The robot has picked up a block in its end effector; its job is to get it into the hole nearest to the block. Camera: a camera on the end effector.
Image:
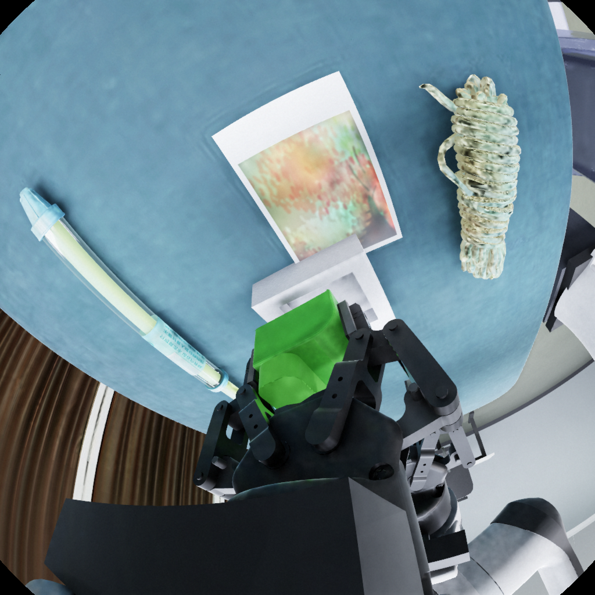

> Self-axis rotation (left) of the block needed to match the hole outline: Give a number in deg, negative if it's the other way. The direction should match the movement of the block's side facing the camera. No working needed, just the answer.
-1
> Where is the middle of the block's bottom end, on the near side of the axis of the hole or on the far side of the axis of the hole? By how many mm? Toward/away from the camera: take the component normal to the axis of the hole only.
9 mm to the near side
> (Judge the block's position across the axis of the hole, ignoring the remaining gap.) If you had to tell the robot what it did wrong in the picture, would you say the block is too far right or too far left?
I'd say it's too far left.
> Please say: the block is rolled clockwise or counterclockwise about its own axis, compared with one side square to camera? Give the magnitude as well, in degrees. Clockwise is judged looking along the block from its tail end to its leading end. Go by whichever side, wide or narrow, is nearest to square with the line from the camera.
23° counterclockwise
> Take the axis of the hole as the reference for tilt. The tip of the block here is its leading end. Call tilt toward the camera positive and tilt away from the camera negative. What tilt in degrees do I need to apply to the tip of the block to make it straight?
+11°
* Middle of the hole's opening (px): [332, 313]
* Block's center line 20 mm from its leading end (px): [315, 355]
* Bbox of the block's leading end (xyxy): [254, 288, 365, 375]
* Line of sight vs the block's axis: 41°
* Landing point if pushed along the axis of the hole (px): [308, 311]
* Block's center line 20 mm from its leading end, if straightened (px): [315, 359]
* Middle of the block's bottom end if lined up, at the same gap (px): [337, 339]
